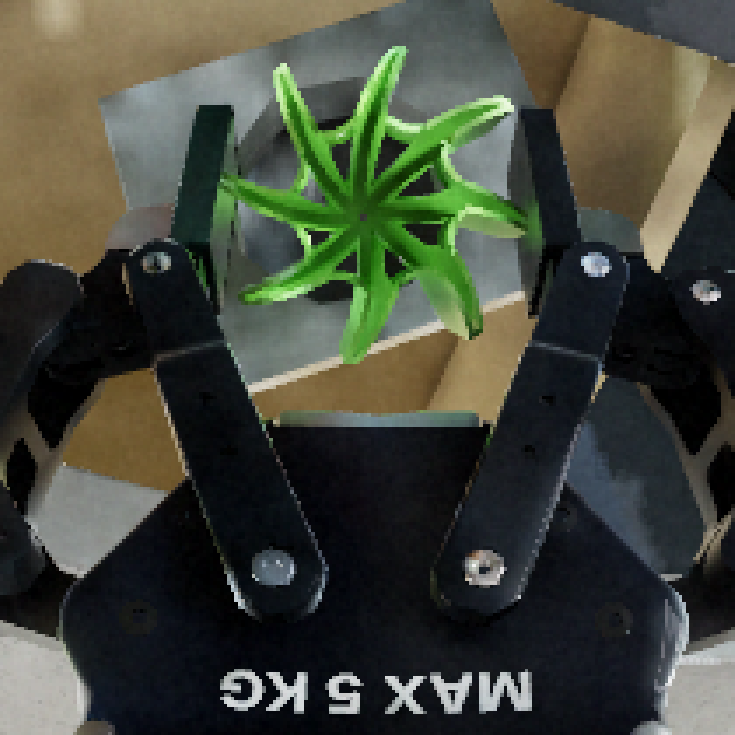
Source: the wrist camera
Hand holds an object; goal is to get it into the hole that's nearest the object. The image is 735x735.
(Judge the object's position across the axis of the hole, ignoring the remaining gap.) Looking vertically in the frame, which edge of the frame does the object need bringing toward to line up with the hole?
The top edge
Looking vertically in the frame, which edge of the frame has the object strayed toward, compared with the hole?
The bottom edge
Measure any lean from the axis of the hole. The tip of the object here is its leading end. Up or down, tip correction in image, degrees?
Down 9°
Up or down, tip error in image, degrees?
Up 9°
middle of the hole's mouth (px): (341, 186)
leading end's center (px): (364, 217)
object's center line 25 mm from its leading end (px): (370, 210)
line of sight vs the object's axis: 4°
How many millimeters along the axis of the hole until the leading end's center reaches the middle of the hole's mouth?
Can't tell exactly when looking along the axis: roughly 1 to 26 mm. A side view would help.
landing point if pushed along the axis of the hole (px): (361, 230)
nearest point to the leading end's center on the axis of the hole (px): (342, 170)
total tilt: 9°
